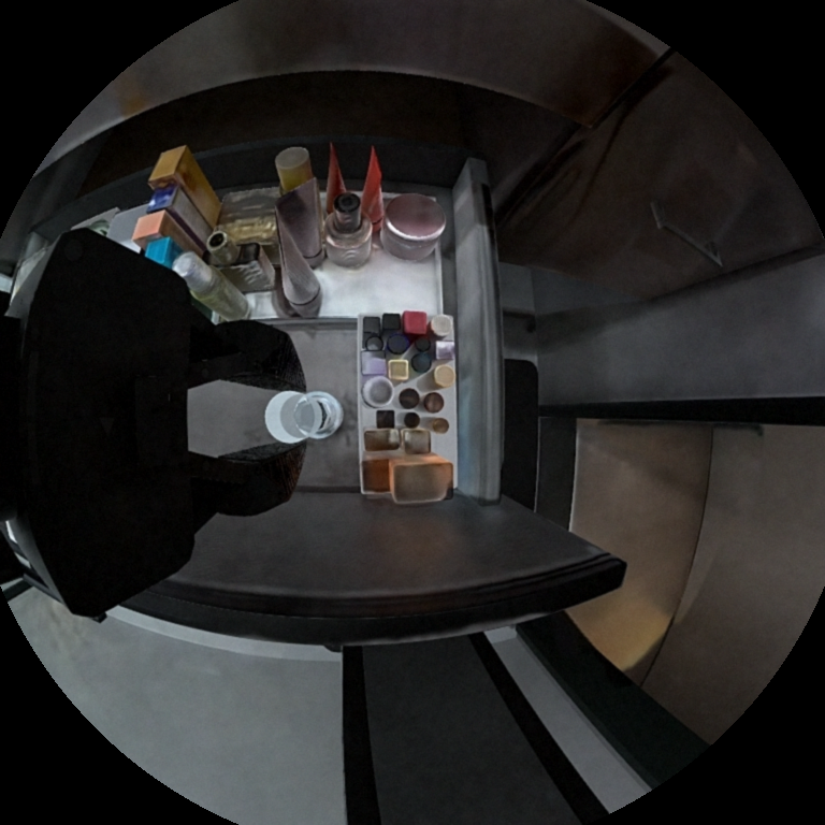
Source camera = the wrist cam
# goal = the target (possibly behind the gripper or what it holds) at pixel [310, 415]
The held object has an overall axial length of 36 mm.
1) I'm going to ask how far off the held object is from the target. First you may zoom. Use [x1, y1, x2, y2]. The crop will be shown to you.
[240, 340, 350, 450]
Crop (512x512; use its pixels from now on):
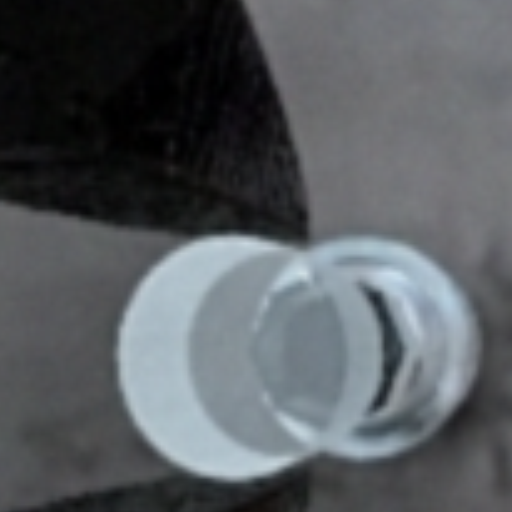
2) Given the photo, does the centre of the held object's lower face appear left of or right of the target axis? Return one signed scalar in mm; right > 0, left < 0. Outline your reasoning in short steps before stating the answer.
Leading end at [284, 353], target at [326, 351]
Gap along the axis ≈ 11.8 mm
Pushed straight on, it lands at [297, 352]
Its miss has a component of 28.5 px left
Scale that way ≈ 6.05 px/mm
Offset = 28.5 / 6.05 = 4.7 mm
=> -4.7
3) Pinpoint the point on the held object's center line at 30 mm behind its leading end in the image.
[239, 356]
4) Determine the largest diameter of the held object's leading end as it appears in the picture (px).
206 px
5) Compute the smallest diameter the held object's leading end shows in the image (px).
195 px
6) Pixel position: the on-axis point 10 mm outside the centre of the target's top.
[315, 352]
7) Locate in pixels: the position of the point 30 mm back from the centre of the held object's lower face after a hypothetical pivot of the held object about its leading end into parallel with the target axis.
[241, 357]
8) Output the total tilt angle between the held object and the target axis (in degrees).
1 degree
